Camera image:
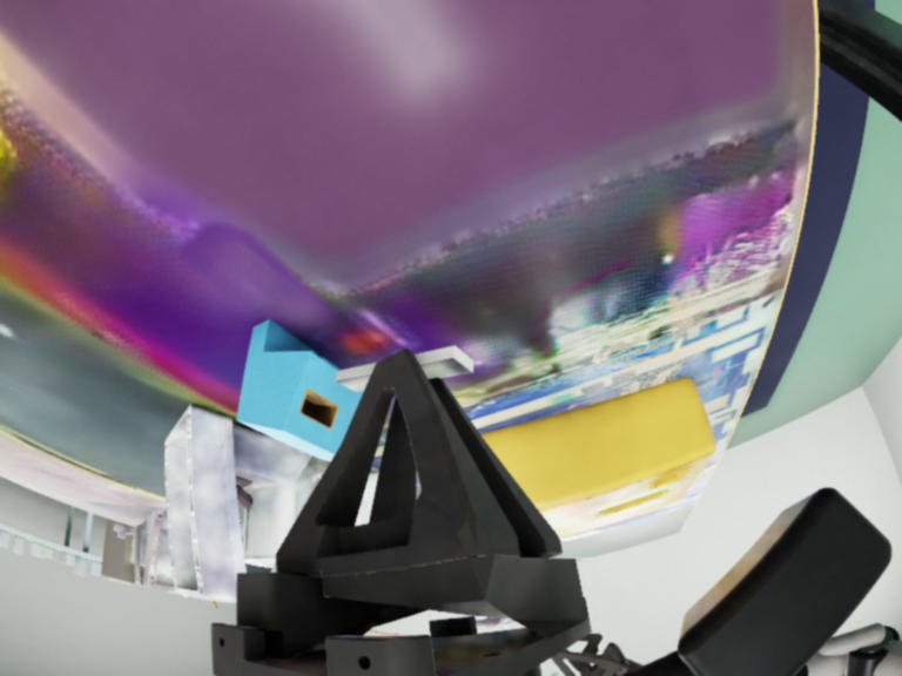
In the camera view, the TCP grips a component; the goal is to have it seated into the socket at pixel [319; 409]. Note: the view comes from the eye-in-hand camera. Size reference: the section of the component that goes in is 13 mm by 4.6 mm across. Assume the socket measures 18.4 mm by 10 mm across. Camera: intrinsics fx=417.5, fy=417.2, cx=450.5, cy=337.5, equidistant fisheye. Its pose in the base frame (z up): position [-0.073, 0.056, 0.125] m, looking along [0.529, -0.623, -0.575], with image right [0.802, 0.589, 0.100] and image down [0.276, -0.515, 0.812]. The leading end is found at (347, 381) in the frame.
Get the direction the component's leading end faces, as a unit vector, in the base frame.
[-0.36, -0.91, -0.22]

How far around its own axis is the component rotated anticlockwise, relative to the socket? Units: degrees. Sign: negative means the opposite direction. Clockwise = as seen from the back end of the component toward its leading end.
3

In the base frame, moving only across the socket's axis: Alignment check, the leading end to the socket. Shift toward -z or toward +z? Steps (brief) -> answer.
Move toward the bottom of the picture ≈ 12.4 mm, along [0.14, -0.44, 0.89]
Move away from the viewer ≈ -1.8 mm, along [0.90, -0.32, -0.31]
z: 12.4 × 0.89 + -1.8 × -0.31 = 11.6 mm
Answer: +z

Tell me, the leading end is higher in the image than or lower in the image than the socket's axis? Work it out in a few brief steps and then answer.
Leading end at (347, 381), socket at (319, 409)
Gap along the axis ≈ 13.5 mm
Pushed straight in, it lands at (324, 380)
Its miss has a component of 29.3 px toward the top of the picture
Scale that way ≈ 2.35 px/mm
Offset = 29.3 / 2.35 = 12.5 mm
Answer: higher

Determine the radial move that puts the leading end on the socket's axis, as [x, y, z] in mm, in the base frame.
[0.2, -4.9, 11.5]

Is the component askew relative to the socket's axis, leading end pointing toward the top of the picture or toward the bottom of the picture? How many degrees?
down, 9 degrees

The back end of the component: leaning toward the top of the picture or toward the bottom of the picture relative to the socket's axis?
up

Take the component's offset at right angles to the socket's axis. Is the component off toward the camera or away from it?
away

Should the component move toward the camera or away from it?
toward

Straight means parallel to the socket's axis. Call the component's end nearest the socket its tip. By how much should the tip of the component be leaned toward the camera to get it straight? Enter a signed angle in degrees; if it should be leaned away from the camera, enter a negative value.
2°

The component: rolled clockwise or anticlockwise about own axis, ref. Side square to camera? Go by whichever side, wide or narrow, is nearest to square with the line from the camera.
clockwise

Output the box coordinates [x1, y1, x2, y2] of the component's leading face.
[334, 370, 359, 392]

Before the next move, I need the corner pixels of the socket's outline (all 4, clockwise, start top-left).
(308, 389), (337, 406), (330, 427), (300, 412)

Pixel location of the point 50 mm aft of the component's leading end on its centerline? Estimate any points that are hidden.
(451, 362)

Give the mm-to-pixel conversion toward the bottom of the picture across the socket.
2.4

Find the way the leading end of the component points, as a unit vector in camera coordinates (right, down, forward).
[-0.84, 0.19, 0.50]

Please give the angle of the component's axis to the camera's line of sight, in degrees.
45 degrees

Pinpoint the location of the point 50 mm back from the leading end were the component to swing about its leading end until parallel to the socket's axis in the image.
(454, 386)

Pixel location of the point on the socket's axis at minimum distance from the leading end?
(341, 412)
